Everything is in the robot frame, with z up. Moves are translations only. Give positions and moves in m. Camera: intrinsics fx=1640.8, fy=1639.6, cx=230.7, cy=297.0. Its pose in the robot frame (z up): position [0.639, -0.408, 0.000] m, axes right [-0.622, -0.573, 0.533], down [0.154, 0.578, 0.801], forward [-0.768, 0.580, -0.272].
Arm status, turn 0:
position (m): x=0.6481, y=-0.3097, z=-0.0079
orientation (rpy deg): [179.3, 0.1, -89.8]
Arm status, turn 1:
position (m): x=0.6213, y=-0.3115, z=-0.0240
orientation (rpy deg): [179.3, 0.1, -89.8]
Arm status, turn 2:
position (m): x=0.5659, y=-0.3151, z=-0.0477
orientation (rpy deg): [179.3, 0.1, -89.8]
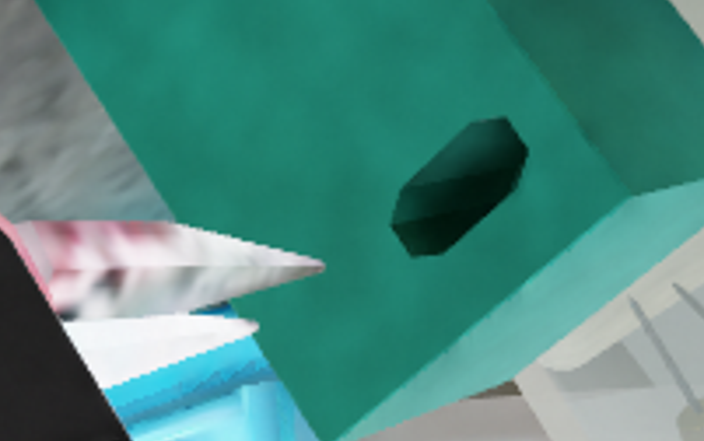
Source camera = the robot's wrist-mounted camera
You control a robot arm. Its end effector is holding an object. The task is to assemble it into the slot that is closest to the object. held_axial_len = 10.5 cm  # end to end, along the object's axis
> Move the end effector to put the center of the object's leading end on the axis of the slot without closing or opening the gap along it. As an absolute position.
x=0.5659, y=-0.3135, z=-0.0569
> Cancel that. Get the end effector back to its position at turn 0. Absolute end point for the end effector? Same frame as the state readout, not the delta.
x=0.6481, y=-0.3097, z=-0.0079
